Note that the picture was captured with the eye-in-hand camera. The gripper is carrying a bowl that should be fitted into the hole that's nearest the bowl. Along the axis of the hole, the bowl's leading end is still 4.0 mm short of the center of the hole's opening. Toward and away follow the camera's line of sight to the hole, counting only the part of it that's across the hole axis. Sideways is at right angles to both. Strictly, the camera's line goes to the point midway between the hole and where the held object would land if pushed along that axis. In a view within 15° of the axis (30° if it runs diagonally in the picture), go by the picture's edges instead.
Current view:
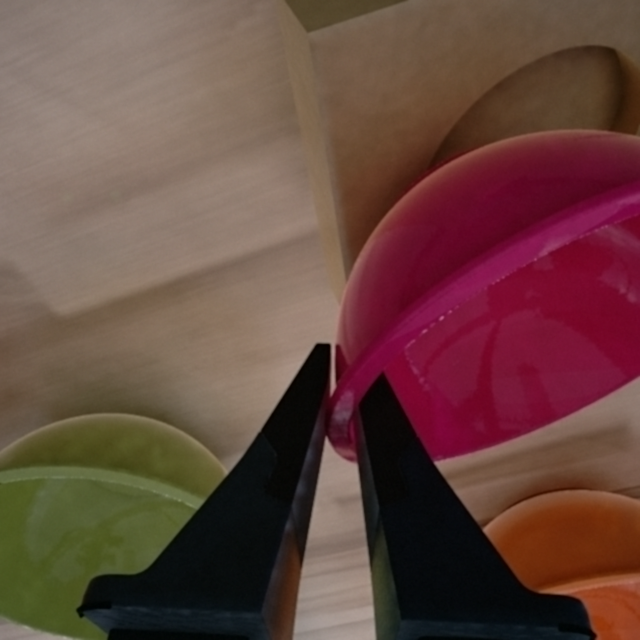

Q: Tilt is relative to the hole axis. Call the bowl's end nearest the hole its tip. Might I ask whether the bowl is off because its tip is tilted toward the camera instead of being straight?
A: Yes
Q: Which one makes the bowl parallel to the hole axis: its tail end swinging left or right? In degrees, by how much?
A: Right, 3°
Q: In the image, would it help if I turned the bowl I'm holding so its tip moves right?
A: No
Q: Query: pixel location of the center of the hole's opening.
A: (530, 167)
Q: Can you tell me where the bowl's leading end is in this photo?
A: (459, 214)
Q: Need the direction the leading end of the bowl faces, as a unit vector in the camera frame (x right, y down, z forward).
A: [-0.32, -0.79, 0.52]
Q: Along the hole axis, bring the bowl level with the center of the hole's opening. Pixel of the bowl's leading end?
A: (453, 206)
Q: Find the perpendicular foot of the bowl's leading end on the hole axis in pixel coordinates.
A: (538, 175)
